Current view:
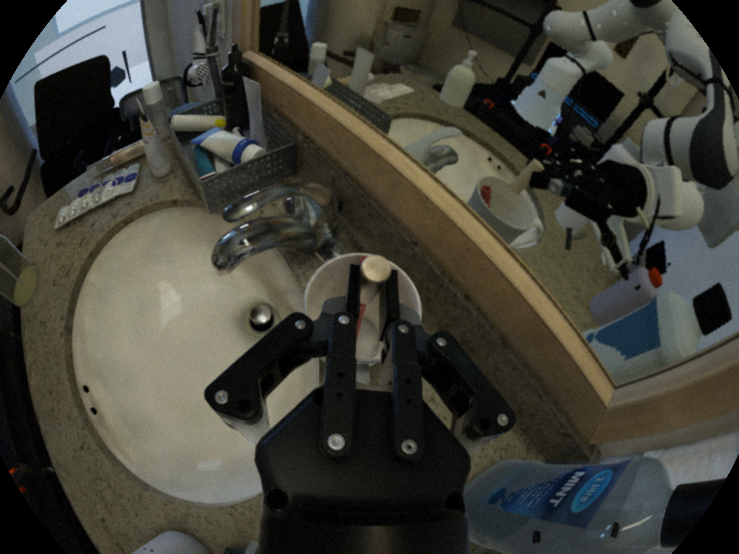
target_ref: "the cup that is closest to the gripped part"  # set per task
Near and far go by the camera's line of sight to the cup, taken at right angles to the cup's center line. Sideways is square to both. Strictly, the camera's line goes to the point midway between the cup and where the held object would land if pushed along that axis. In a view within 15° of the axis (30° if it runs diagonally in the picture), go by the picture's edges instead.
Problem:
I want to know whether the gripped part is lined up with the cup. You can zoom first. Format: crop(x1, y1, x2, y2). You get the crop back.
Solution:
crop(280, 220, 520, 460)
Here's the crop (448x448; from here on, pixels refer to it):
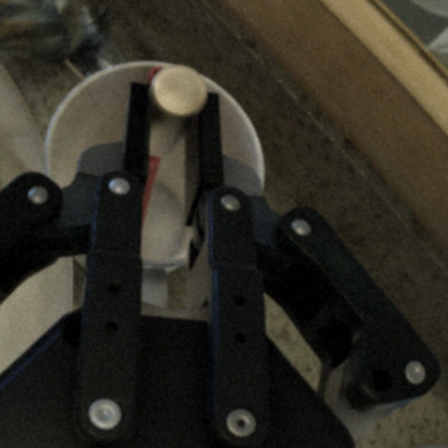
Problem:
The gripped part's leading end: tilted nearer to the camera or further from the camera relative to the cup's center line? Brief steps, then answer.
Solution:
Leading end at (157, 136)
30 mm back along its center line: (169, 110)
If it were straight, that would be at (174, 97)
The difference has a component of 13.1 px nearer to the camera
At about 2.62 px/mm, that's 13.1 / 2.62 = 5.0 mm
Its top leans asin(5.0 / 30) = 10° that way, so its leading end points further from the camera
Answer: Further
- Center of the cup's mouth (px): (158, 155)
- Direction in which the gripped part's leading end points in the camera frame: [-0.15, 0.33, 0.93]
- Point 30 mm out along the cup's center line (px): (174, 123)
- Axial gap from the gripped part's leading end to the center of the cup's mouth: 17.5 mm
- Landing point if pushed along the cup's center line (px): (149, 154)
